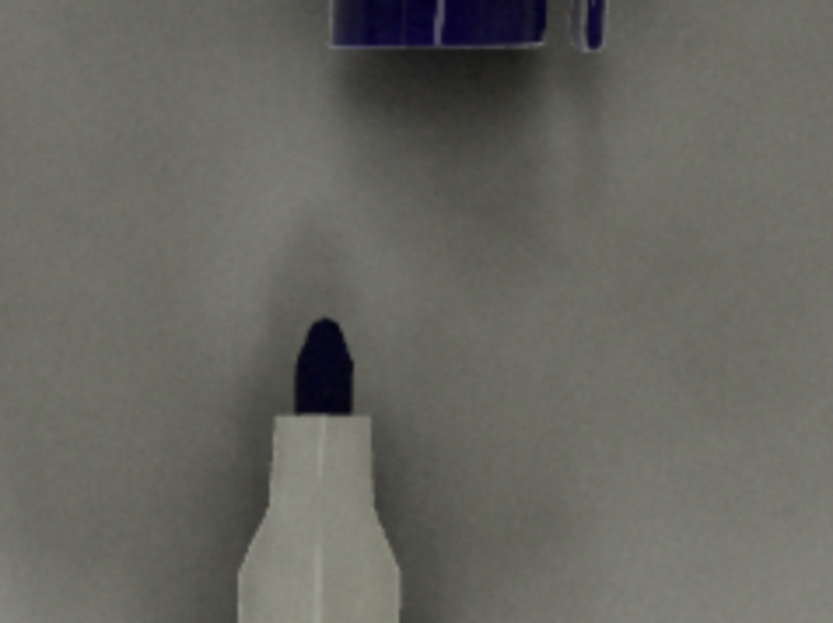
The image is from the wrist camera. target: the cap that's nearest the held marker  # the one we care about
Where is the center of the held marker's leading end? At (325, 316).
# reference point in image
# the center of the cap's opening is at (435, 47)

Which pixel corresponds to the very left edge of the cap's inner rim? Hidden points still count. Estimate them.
(344, 48)

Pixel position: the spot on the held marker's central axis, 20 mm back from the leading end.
(319, 577)

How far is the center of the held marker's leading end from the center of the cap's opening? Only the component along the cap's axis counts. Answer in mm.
19.5 mm

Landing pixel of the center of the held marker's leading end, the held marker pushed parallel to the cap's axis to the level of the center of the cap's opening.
(334, 49)

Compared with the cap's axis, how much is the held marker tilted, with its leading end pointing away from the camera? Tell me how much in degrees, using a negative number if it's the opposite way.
+10

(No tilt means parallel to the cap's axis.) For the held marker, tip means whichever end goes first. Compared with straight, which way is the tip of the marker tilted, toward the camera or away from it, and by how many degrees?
Away from the camera, 10°

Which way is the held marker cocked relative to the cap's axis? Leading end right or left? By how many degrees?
Left, 1°

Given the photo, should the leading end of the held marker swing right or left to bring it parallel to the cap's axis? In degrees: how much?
Right, 1°
